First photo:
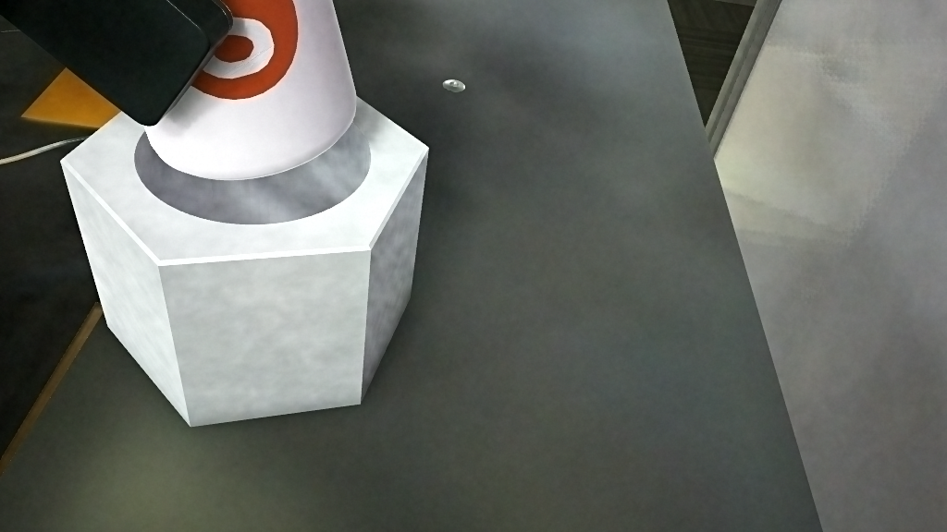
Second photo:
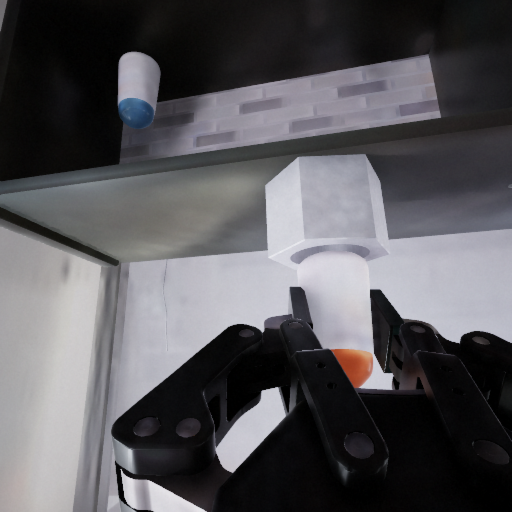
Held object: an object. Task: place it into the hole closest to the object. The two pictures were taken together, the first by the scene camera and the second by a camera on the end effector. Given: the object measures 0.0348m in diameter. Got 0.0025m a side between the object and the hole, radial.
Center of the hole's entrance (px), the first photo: (257, 151)
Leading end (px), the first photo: (259, 127)
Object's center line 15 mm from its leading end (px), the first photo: (234, 47)
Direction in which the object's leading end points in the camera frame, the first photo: [0.06, 0.73, 0.68]
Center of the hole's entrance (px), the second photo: (329, 256)
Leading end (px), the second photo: (331, 264)
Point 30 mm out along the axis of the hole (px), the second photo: (334, 315)
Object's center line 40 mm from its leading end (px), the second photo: (338, 343)
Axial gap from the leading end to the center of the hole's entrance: 0.0044 m
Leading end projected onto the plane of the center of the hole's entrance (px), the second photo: (330, 256)
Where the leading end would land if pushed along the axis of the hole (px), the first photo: (260, 148)

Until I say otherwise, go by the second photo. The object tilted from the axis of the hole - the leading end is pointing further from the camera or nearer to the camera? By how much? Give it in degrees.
Further, 12°

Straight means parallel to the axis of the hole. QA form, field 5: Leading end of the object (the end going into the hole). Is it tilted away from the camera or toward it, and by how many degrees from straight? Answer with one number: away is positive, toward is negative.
12°

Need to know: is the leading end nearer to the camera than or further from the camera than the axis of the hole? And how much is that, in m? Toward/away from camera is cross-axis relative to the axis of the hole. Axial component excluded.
Further, 0.0004 m
